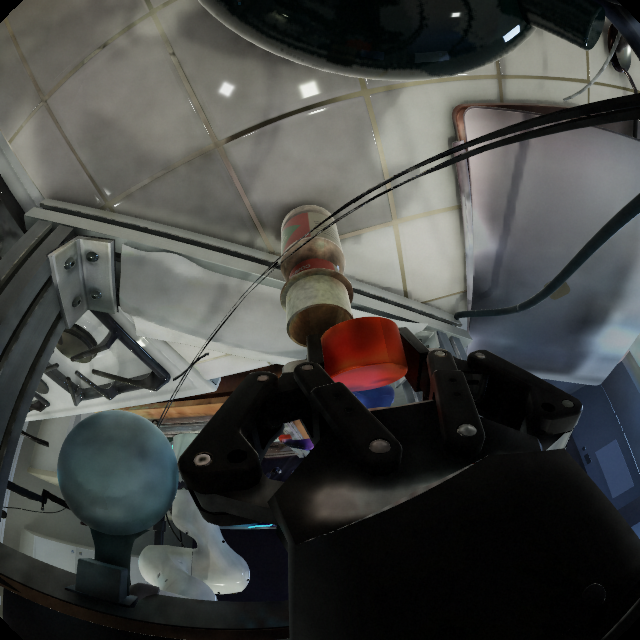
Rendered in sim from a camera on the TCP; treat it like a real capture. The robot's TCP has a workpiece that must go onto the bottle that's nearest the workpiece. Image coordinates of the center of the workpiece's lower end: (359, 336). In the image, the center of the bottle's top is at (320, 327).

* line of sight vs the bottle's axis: 49°
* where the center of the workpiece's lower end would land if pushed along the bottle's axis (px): (356, 324)
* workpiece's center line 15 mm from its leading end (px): (364, 362)
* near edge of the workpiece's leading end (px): (358, 317)
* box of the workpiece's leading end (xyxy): [320, 316, 398, 352]
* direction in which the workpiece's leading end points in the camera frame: [-0.11, -0.86, 0.50]
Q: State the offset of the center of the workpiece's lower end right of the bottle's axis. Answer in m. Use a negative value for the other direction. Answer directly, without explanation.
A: 0.020
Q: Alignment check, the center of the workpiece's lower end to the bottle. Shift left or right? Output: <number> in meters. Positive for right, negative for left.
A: -0.020
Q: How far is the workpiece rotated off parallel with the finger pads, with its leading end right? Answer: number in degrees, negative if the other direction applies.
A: -1
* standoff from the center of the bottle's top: 0.009 m
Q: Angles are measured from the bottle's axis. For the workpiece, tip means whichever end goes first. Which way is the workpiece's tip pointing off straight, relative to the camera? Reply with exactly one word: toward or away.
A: toward
